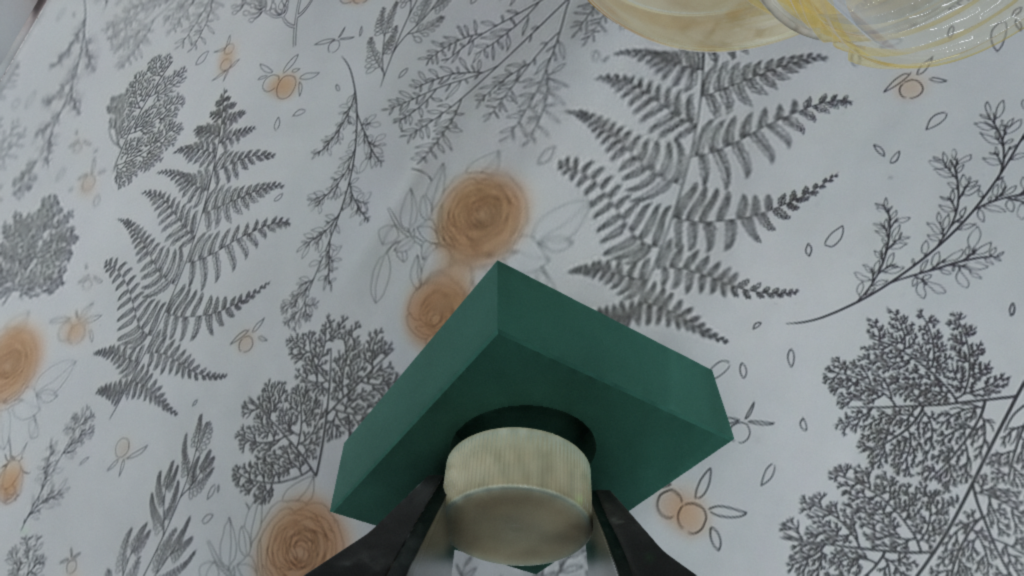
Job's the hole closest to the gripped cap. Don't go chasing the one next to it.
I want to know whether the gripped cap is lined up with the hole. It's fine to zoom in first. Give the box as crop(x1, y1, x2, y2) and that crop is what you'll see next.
crop(420, 306, 690, 576)
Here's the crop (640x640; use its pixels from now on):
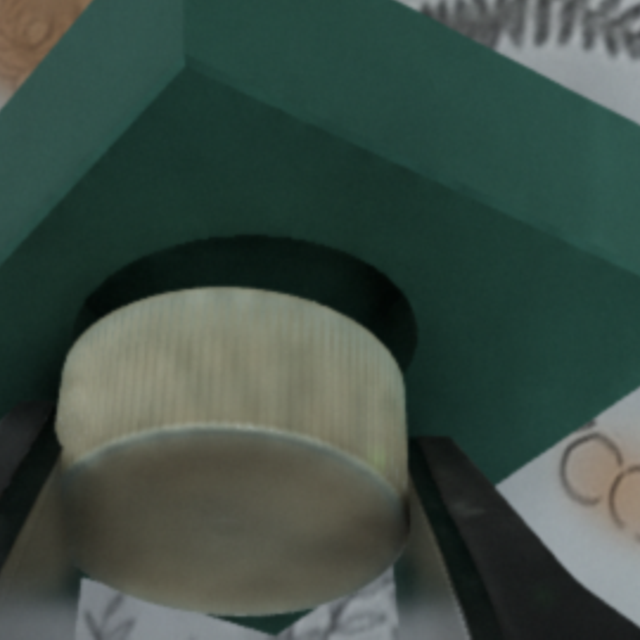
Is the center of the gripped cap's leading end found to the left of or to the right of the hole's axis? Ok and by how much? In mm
1.2 mm left
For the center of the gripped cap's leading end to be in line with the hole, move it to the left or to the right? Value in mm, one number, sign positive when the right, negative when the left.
1.2
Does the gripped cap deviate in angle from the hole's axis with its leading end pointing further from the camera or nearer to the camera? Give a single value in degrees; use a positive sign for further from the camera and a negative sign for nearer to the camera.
1
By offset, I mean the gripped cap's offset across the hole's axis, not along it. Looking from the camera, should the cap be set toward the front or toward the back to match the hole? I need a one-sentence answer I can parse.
It should be set toward the front.
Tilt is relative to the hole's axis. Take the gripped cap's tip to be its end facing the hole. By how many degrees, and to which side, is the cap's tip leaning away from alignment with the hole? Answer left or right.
4 degrees, right
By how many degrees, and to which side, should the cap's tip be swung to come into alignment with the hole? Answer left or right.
4 degrees, left
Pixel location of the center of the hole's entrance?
(244, 345)
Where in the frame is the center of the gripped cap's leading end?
(232, 392)
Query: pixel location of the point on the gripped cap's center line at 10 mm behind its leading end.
(228, 494)
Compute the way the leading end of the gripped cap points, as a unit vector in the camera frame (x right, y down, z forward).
[0.05, -0.65, 0.76]
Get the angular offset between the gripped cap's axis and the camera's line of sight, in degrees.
56
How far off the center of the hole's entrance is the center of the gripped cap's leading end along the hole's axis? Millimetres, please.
3.6 mm
